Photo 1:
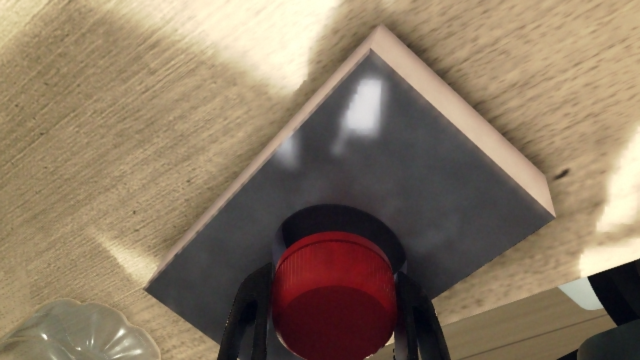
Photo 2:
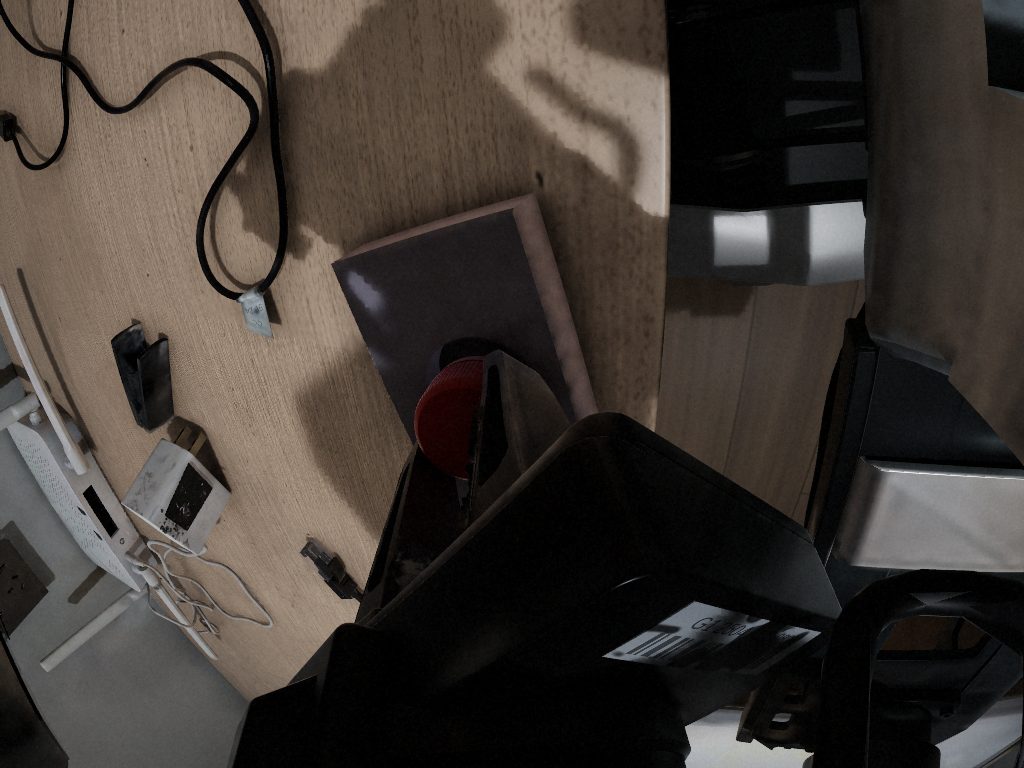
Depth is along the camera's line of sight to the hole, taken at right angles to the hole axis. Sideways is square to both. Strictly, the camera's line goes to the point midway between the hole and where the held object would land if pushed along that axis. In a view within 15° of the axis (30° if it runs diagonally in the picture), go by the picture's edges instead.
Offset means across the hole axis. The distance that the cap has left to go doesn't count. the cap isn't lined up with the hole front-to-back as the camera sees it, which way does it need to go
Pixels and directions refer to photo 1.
forward, toward the camera
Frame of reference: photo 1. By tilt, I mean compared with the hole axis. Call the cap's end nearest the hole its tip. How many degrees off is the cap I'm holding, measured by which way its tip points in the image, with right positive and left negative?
-11°
